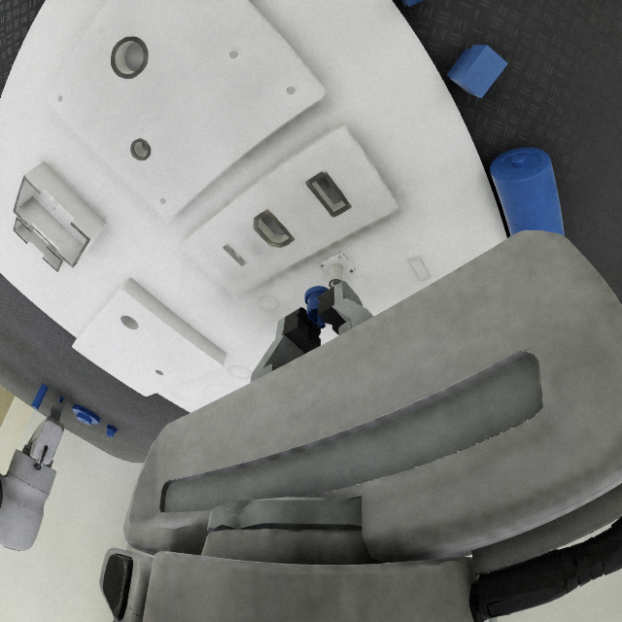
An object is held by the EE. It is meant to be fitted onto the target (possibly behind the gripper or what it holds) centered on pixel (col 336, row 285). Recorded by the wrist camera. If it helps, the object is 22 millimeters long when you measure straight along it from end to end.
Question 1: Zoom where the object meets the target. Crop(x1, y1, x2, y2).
crop(270, 250, 370, 350)
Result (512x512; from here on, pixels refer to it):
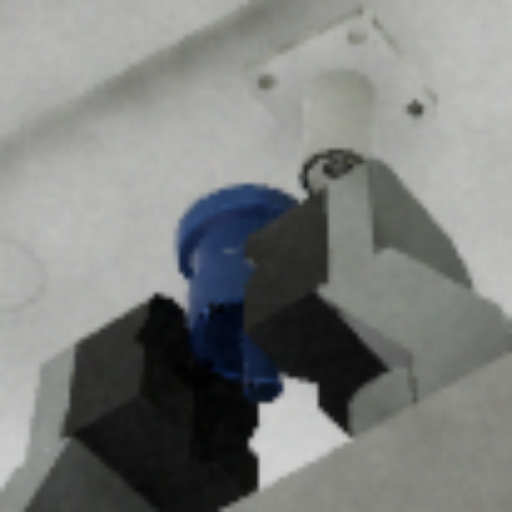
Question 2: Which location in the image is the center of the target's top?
(338, 181)
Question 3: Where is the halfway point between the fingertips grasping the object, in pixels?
(252, 295)
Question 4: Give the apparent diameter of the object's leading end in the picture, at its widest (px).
139
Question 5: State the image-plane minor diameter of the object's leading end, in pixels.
100
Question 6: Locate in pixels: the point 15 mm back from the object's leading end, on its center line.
(257, 337)
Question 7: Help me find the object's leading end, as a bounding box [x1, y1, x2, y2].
[174, 181, 312, 282]
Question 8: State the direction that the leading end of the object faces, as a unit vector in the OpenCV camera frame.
[-0.07, -0.72, 0.69]
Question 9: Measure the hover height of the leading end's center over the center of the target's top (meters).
0.0107
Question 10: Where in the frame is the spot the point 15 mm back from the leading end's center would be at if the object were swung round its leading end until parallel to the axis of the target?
(233, 338)
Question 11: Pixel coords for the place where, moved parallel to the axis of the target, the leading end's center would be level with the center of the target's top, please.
(250, 166)
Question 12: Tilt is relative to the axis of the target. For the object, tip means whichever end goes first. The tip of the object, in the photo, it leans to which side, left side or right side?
left
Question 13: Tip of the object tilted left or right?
Left
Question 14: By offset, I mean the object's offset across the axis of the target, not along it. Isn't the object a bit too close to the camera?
Yes
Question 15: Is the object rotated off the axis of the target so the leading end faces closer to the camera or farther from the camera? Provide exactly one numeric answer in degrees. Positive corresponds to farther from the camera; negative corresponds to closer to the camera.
1
